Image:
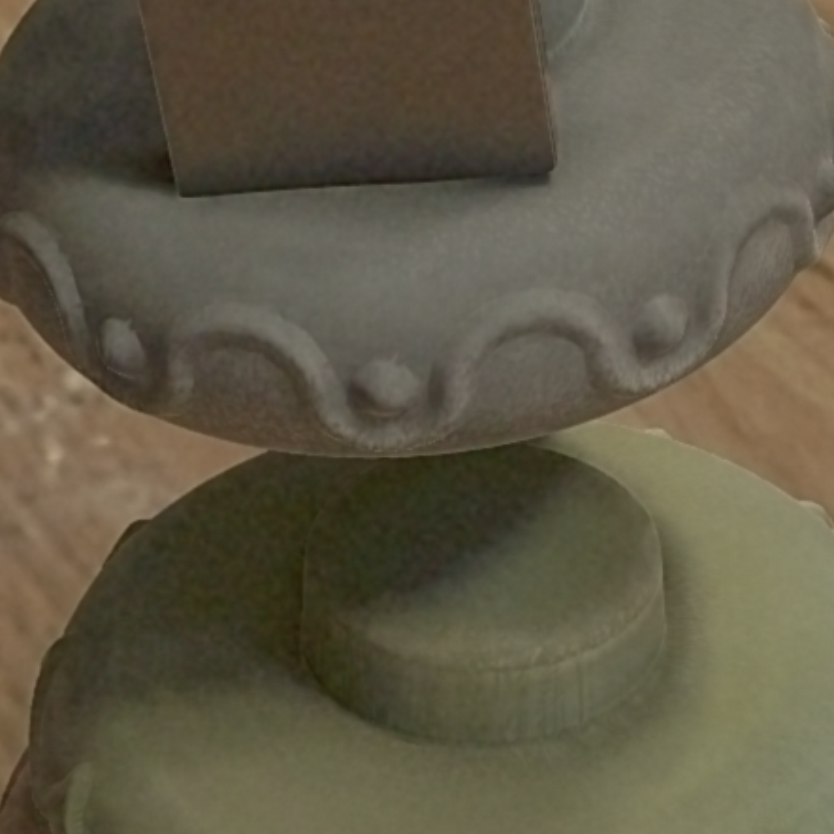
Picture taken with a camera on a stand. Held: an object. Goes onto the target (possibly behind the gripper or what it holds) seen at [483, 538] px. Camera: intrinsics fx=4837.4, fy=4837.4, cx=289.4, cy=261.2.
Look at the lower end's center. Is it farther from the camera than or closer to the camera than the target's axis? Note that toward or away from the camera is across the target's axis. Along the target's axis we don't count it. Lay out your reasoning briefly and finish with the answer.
Lower end at (416, 237), target at (483, 538)
Gap along the axis ≈ 22.6 mm
Pushed straight on, it lands at (421, 492)
Its miss has a component of 46.3 px farther from the camera
Scale that way ≈ 8.5 px/mm
Offset = 46.3 / 8.5 = 5.4 mm
So: farther
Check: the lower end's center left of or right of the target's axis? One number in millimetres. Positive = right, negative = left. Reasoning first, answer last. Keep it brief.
Lower end at (416, 237), target at (483, 538)
Gap along the axis ≈ 22.6 mm
Pushed straight on, it lands at (421, 492)
Its miss has a component of 61.3 px left
Scale that way ≈ 13.83 px/mm
Offset = 61.3 / 13.83 = 4.4 mm
So: -4.4
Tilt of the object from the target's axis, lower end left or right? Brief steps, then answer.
Lower end at (416, 237)
10 mm back along its center line: (404, 118)
If it were straight, that would be at (414, 118)
The difference has a component of 10.1 px left
At about 14.51 px/mm, that's 10.1 / 14.51 = 0.7 mm
Its upper end leans asin(0.7 / 10) = 4° that way, so its lower end points right
So: right
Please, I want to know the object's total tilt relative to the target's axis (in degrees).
4
